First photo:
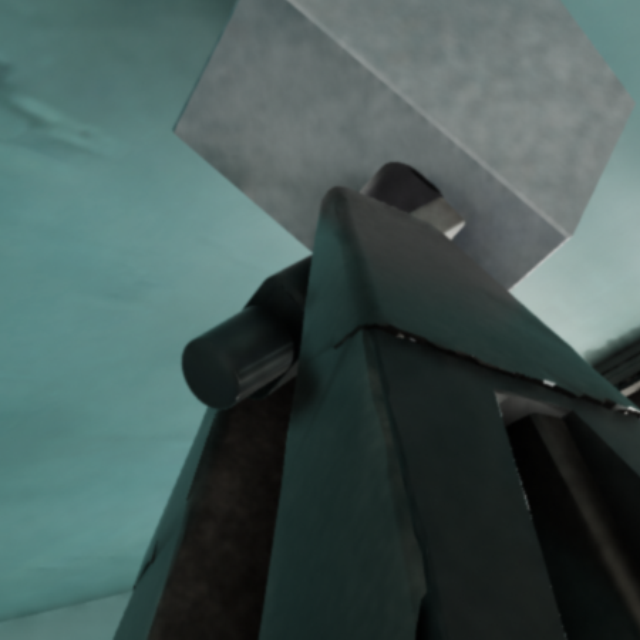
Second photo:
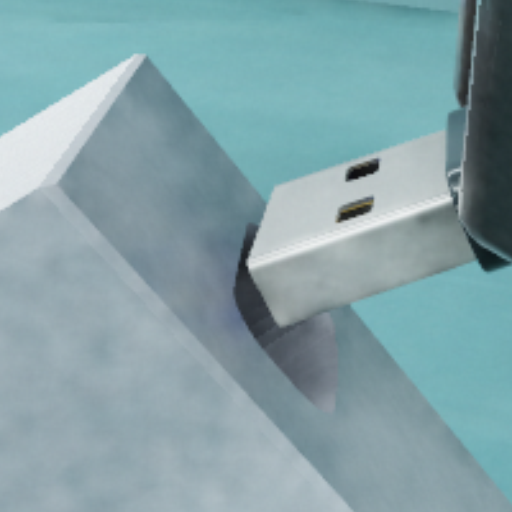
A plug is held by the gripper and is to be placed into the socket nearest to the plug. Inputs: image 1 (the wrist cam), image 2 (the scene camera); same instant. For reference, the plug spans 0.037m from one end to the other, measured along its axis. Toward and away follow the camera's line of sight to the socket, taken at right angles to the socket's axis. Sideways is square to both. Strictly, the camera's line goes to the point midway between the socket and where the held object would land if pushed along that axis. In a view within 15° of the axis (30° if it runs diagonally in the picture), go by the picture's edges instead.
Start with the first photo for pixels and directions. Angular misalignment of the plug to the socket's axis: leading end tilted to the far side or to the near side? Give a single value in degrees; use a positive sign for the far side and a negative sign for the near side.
6.8

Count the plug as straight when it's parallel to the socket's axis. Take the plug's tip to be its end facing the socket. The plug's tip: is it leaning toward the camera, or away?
away

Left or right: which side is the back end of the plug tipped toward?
Left

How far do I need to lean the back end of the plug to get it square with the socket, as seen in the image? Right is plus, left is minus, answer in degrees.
12.1°

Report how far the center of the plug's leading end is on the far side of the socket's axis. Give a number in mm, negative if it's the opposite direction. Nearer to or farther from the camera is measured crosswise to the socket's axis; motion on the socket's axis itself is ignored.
-3.4

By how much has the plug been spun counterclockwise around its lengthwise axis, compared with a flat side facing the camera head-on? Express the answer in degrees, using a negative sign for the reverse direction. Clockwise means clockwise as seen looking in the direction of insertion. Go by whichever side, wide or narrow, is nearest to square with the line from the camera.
13.8
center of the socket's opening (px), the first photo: [389, 219]
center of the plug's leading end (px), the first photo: [424, 240]
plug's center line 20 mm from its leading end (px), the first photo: [328, 300]
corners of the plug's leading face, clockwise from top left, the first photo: [440, 194], [466, 222], [410, 284], [386, 257]
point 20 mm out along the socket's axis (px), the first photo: [309, 312]
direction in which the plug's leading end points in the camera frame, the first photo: [0.52, -0.24, 0.82]
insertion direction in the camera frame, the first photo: [0.43, -0.46, 0.78]
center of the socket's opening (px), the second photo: [290, 313]
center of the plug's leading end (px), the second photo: [278, 252]
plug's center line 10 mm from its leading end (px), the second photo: [436, 199]
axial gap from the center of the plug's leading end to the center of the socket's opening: 2.9 mm
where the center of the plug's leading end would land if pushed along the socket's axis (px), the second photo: [237, 278]
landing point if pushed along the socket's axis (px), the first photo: [433, 228]

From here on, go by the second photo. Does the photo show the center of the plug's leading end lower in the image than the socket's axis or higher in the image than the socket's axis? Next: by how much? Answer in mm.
higher, 3.6 mm

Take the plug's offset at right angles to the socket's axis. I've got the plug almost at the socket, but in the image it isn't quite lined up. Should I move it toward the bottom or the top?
bottom
